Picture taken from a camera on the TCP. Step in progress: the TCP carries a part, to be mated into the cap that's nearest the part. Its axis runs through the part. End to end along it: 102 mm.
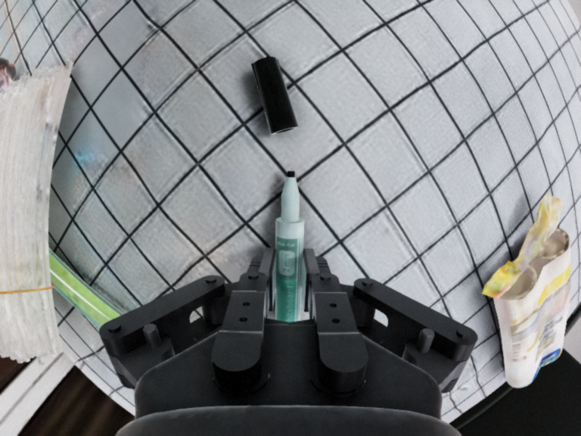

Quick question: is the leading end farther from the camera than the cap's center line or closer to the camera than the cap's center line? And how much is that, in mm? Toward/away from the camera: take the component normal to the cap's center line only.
Can't tell exactly from this view: somewhere between 11.0 mm closer and 15.0 mm farther. I'd look again from closer, or from another side.
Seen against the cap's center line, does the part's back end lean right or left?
left
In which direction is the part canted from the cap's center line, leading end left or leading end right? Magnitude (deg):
right, 16.8 degrees
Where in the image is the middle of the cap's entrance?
(284, 130)
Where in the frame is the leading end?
(291, 171)
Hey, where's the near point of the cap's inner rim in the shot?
(284, 129)
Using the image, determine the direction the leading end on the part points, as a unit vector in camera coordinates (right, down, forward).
[0.02, -0.97, -0.23]
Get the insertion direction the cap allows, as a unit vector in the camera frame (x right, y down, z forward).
[-0.27, -0.93, -0.24]
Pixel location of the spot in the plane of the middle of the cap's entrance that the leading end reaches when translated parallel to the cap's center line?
(280, 132)
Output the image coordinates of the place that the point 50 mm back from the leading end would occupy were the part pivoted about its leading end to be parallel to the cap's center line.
(313, 253)
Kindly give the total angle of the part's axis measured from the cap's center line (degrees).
16.8 degrees
